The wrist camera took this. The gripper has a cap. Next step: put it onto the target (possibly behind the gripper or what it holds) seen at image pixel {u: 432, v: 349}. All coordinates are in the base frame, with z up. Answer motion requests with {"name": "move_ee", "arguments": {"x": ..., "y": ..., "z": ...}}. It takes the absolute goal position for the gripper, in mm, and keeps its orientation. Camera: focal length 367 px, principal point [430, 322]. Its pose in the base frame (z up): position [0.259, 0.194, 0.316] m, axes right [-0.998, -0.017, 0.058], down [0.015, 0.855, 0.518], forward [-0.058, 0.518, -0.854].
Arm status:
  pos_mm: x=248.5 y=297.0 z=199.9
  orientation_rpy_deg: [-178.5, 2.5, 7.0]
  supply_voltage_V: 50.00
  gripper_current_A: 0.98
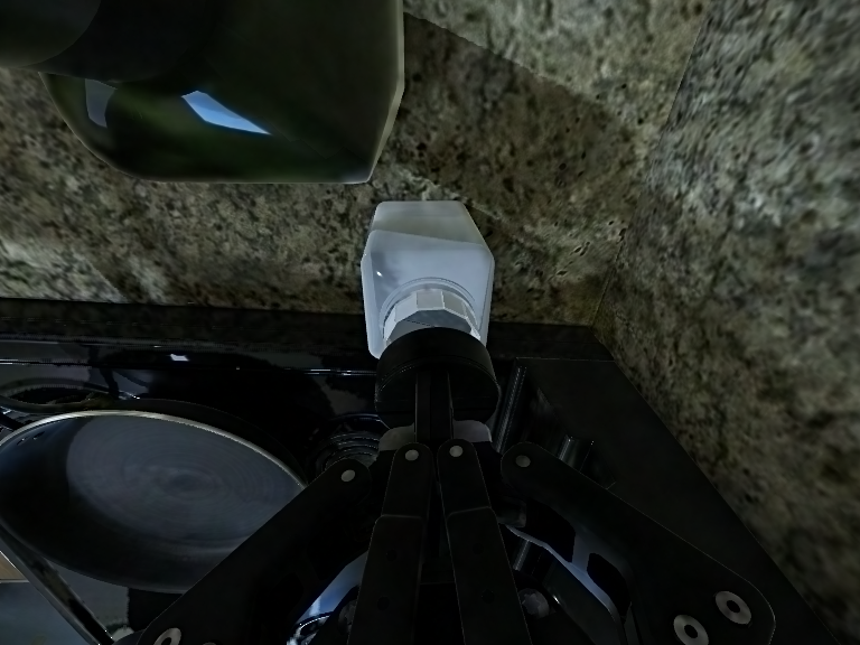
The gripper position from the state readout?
x=248.5 y=297.0 z=199.9
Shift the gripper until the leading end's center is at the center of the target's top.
{"name": "move_ee", "arguments": {"x": 248.9, "y": 292.0, "z": 189.6}}
